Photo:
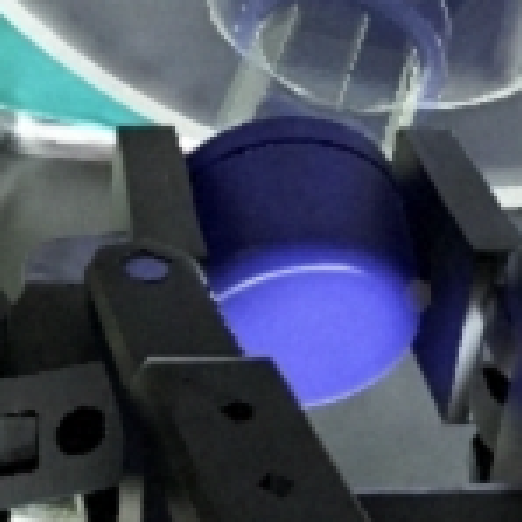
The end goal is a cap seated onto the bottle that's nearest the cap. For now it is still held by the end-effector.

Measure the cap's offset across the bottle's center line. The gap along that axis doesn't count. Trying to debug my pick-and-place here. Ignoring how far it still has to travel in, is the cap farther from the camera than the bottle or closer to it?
Closer

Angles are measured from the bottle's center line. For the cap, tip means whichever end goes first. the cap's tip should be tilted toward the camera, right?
yes

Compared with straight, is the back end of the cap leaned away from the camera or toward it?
Toward the camera

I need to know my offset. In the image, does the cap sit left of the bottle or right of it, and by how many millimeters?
Left of it, 1 mm

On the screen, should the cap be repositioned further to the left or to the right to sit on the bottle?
It should be repositioned further to the right.

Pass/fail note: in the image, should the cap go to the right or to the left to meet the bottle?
To the right

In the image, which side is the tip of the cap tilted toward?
Left
